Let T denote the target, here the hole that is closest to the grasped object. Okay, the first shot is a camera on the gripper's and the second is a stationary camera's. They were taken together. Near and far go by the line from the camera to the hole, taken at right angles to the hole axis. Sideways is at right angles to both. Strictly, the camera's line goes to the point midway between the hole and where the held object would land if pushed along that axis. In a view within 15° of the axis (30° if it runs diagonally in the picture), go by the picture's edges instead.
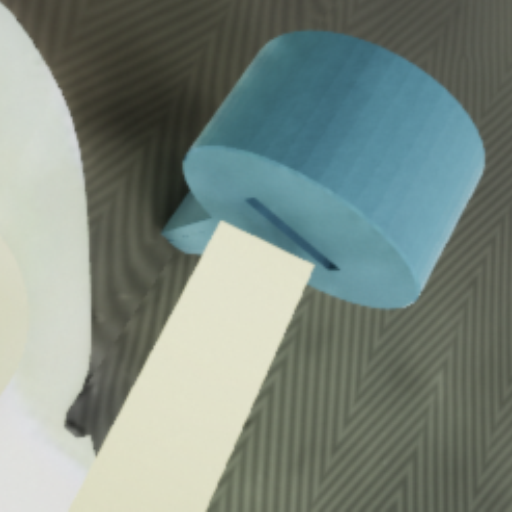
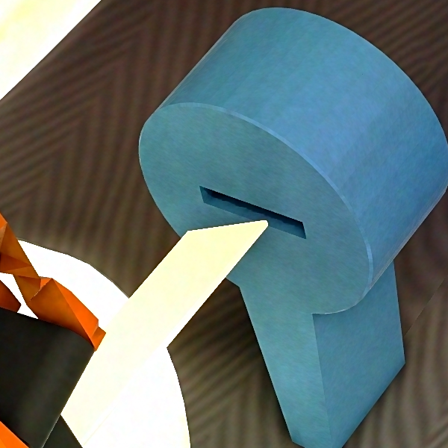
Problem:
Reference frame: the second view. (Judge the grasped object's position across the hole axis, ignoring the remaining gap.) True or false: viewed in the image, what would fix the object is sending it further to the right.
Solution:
True

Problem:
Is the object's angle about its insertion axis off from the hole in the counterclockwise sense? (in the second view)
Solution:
Yes.

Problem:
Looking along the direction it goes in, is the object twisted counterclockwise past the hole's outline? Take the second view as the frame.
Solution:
Yes.

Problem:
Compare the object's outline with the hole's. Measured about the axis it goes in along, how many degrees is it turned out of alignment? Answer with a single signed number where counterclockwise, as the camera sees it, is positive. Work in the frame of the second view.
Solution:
+26 degrees

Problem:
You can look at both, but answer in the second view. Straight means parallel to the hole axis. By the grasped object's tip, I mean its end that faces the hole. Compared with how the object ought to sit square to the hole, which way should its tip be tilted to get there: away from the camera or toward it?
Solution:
Toward it

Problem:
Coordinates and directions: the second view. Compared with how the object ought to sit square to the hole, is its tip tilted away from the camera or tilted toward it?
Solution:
Away from the camera

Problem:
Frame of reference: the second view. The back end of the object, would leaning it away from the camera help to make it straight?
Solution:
Yes

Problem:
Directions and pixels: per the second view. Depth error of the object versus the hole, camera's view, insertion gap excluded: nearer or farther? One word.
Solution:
farther

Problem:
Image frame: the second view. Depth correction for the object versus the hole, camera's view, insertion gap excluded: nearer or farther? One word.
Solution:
nearer
